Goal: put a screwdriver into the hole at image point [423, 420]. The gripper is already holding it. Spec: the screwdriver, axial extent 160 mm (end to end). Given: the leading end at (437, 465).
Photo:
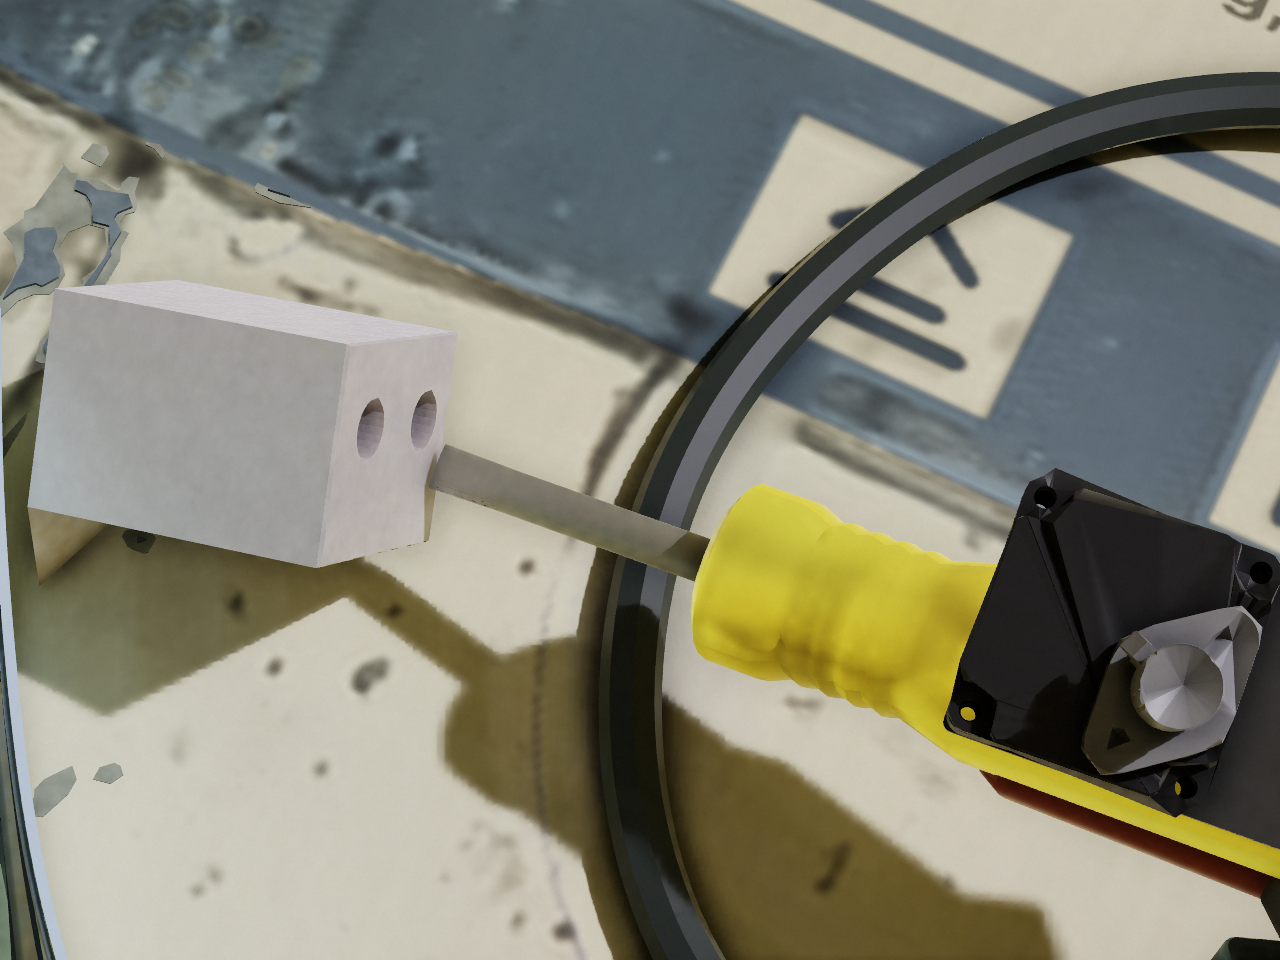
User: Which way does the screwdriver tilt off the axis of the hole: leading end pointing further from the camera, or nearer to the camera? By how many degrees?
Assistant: 3.6° further
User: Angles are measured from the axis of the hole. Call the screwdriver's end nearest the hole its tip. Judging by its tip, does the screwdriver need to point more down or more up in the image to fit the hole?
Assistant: down
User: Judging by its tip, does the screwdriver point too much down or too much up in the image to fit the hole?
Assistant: up
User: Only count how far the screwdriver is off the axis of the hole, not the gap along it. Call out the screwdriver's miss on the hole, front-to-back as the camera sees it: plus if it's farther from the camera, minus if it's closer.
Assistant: +5.0 mm
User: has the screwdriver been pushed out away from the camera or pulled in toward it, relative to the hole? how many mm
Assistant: pushed out away from the camera, 5.0 mm
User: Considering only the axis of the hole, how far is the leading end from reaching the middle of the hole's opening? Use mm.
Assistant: 1.2 mm
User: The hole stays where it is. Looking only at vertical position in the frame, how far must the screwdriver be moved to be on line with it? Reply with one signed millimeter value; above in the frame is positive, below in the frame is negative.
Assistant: +5.8 mm
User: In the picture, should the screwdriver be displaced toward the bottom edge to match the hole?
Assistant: No
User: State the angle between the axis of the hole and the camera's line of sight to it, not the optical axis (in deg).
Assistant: 67.3
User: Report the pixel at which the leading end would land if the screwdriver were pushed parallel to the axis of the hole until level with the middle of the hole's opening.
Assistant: (429, 464)
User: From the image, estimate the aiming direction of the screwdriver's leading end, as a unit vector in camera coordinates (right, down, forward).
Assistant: [-0.87, -0.30, 0.39]
